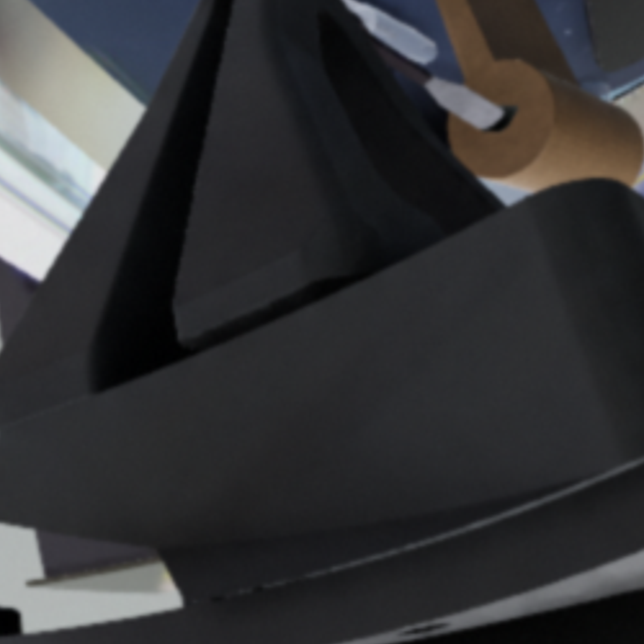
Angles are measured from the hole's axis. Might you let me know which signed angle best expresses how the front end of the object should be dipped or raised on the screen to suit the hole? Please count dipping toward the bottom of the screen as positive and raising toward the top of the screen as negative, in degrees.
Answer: -6°
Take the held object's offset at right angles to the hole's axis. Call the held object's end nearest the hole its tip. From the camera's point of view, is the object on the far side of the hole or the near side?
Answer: The near side
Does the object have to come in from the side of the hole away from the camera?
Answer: No
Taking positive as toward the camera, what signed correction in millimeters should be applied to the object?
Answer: -5.6 mm
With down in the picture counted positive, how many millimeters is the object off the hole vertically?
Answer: 0.9 mm
